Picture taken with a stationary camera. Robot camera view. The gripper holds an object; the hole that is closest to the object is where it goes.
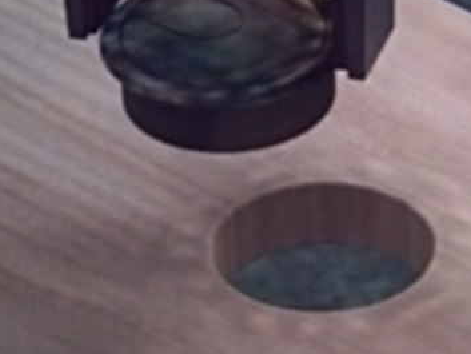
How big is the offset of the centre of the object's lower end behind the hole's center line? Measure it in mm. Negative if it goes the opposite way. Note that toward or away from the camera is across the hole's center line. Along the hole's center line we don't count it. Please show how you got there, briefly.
Lower end at (229, 94), hole at (323, 245)
Gap along the axis ≈ 31.7 mm
Pushed straight in, it lands at (234, 225)
Its miss has a component of 22.4 px away from the viewer
Scale that way ≈ 2.86 px/mm
Offset = 22.4 / 2.86 = 7.8 mm
So: 7.8
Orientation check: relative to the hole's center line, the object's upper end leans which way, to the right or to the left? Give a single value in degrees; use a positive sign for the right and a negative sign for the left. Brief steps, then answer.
Lower end at (229, 94)
10 mm back along its center line: (227, 51)
If it were straight, that would be at (227, 51)
The difference has a component of 0.6 px to the left
At about 5.09 px/mm, that's 0.6 / 5.09 = 0.1 mm
Its upper end leans asin(0.1 / 10) = 1° that way, so its lower end points to the right
So: -1
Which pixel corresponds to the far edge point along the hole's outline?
(320, 181)
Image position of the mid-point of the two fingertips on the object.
(231, 28)
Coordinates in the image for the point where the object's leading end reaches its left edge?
(122, 99)
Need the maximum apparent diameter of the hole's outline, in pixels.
220
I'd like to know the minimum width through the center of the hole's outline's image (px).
127
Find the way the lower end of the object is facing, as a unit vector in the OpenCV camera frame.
[0.02, 0.82, 0.58]
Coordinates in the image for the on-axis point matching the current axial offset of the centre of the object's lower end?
(319, 113)
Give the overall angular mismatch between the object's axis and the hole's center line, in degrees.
1
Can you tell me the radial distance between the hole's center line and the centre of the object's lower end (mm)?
19.3
